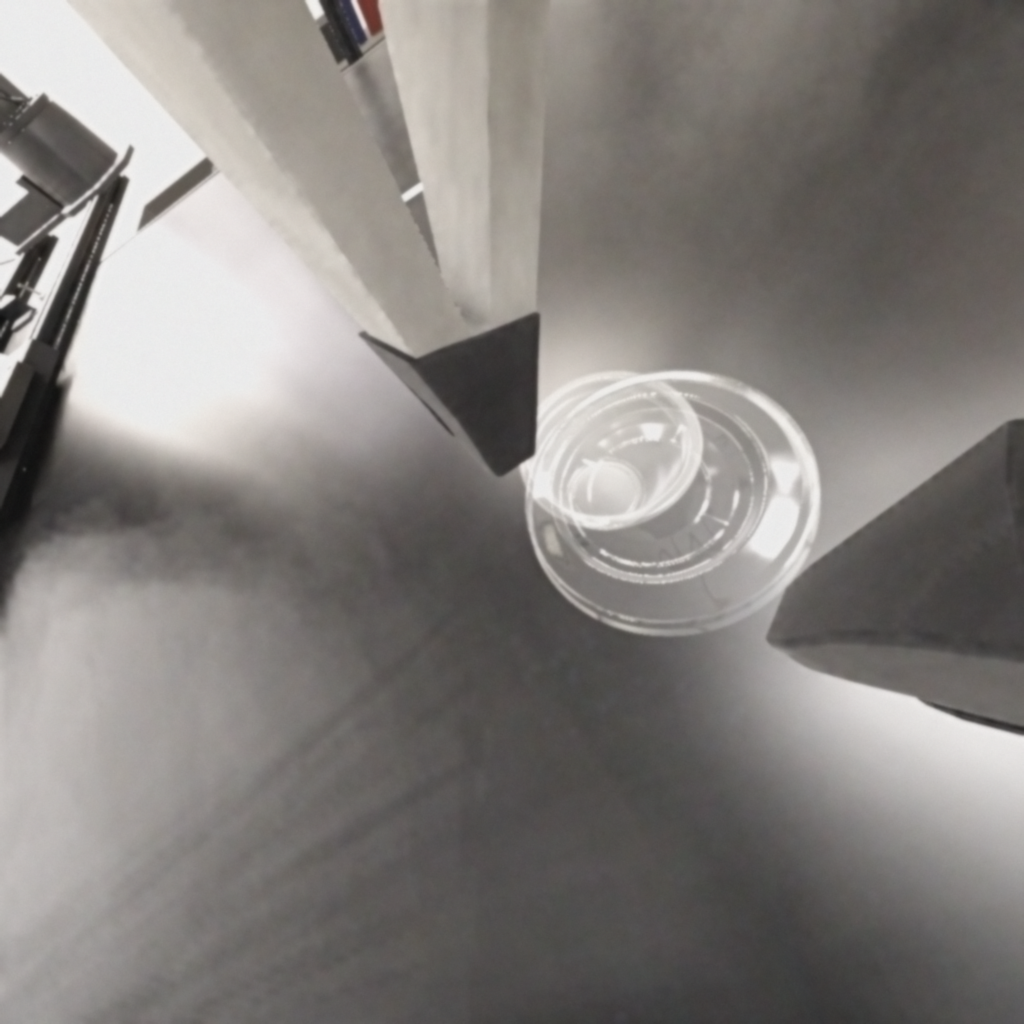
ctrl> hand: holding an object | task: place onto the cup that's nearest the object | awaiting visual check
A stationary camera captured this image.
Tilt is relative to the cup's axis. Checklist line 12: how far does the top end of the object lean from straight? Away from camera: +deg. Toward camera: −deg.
-4°
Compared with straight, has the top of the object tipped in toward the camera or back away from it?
It has tipped 4 degrees in toward the camera.
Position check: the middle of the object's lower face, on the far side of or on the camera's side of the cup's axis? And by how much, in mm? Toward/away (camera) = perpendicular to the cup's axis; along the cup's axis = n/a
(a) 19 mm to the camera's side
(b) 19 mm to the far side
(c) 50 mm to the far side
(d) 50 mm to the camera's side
a
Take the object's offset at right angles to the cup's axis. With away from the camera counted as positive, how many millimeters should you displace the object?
19 mm
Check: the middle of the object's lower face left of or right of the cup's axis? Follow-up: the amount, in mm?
Right, 10 mm
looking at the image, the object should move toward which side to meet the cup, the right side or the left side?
the left side
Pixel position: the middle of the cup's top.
(602, 442)
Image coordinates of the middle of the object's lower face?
(646, 497)
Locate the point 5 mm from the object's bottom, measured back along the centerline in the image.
(644, 489)
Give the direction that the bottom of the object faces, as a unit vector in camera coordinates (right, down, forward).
[0.45, 0.25, 0.86]
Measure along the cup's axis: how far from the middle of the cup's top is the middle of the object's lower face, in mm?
12 mm
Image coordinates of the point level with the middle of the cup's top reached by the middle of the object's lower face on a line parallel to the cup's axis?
(640, 516)
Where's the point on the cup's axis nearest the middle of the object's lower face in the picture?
(601, 413)
